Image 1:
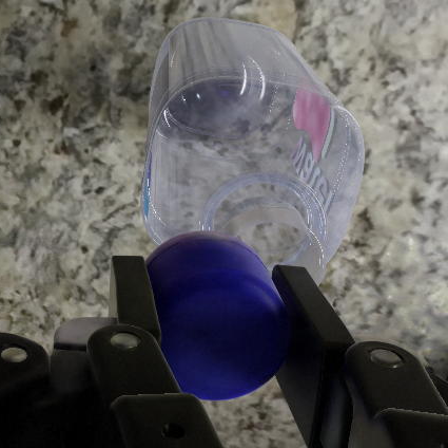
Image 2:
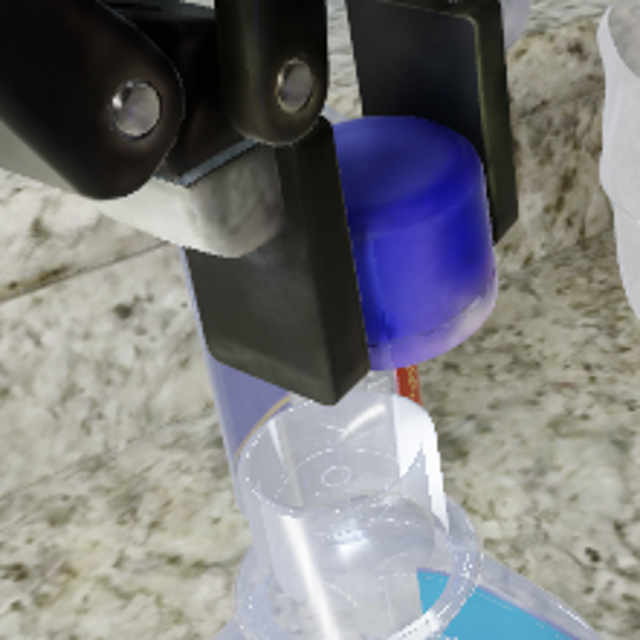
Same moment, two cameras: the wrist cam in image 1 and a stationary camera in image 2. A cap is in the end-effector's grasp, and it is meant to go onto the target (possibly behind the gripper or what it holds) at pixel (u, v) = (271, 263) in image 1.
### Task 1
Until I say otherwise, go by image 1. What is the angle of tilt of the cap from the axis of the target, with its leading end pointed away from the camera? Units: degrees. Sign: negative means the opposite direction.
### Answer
2.4
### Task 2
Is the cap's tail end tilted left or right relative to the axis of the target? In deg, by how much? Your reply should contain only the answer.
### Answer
6.0 degrees right
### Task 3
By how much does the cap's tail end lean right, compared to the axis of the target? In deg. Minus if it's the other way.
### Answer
6.0
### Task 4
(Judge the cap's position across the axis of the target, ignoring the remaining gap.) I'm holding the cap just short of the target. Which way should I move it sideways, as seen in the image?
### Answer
Right.
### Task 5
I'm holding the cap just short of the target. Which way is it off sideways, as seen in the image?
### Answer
Left.
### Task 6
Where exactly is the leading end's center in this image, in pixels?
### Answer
[201, 292]
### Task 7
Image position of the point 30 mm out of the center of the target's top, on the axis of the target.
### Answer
[292, 334]
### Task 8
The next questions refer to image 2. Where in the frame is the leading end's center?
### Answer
[386, 296]
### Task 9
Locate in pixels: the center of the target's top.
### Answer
[337, 447]
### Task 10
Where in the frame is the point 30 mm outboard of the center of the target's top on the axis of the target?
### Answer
[298, 241]
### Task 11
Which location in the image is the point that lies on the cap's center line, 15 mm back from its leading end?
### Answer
[371, 205]
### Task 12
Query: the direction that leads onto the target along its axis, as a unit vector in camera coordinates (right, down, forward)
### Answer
[0.09, 0.92, 0.37]
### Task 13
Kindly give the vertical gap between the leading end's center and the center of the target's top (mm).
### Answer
12
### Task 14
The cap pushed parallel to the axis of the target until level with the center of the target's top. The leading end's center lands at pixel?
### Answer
[398, 371]
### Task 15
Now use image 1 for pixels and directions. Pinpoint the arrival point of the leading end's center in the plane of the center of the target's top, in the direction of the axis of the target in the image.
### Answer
[199, 266]
